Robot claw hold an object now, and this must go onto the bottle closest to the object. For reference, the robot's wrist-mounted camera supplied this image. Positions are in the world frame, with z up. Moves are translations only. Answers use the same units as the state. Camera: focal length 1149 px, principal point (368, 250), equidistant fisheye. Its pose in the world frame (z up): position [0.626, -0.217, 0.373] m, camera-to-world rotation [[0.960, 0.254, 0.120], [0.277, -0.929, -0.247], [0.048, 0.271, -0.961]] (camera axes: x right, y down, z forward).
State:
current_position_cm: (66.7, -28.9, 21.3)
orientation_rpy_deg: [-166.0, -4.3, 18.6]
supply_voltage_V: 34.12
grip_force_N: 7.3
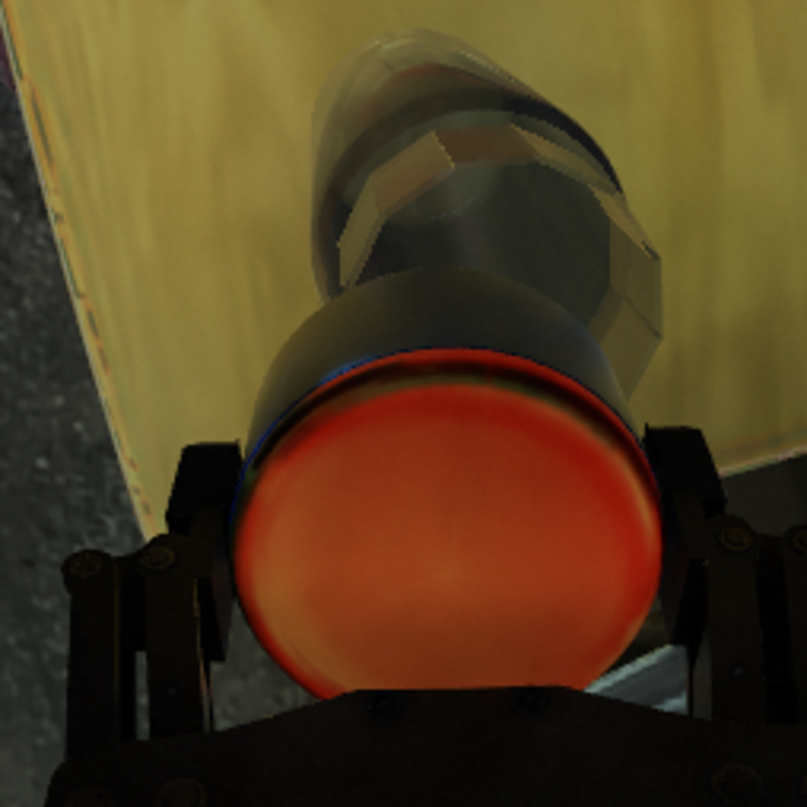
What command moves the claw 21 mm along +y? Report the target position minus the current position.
(0.0, 2.1, 0.0)
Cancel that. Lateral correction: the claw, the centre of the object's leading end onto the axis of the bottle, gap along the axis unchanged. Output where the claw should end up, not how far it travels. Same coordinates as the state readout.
(67.3, -26.7, 21.3)
